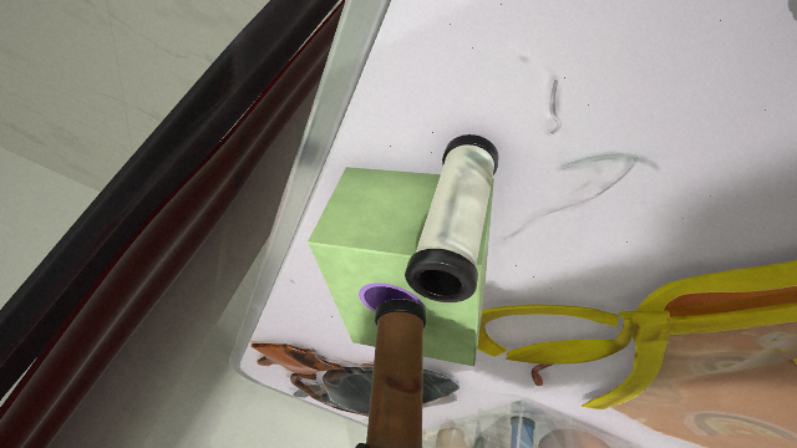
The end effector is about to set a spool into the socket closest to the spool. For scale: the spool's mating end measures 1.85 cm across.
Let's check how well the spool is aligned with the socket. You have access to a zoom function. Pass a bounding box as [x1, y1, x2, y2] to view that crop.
[270, 218, 500, 448]
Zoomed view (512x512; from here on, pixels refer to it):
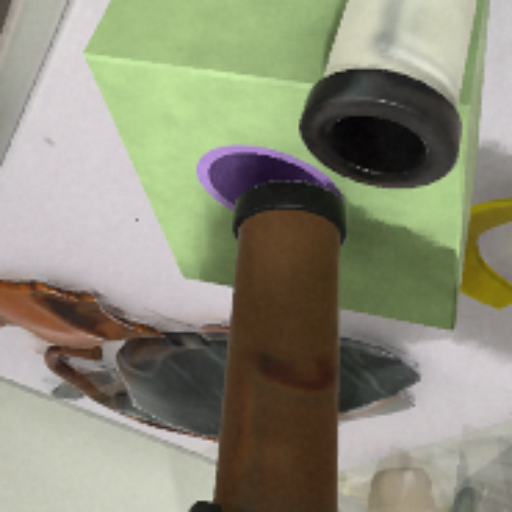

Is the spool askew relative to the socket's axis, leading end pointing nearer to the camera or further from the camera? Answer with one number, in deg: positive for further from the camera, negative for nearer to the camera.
4

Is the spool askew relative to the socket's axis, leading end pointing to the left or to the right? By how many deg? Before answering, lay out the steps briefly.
Leading end at (290, 209)
30 mm back along its center line: (280, 396)
If it were straight, that would be at (239, 393)
The difference has a component of 39.6 px to the right
At about 7.09 px/mm, that's 39.6 / 7.09 = 5.6 mm
Its tail end leans asin(5.6 / 30) = 11° that way, so its leading end points to the left
Answer: Left, 11°

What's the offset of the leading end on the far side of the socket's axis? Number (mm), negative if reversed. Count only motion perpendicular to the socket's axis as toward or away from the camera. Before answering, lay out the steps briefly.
Leading end at (290, 209), socket at (268, 189)
Gap along the axis ≈ 2.9 mm
Pushed straight in, it lands at (295, 194)
Its miss has a component of 2.7 px nearer to the camera
Scale that way ≈ 2.88 px/mm
Offset = 2.7 / 2.88 = 0.9 mm
Answer: -0.9

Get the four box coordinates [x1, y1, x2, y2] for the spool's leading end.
[234, 178, 347, 237]

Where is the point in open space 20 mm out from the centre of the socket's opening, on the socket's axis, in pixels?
(234, 301)

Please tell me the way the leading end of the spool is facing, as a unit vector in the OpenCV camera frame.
[0.05, -0.73, 0.68]
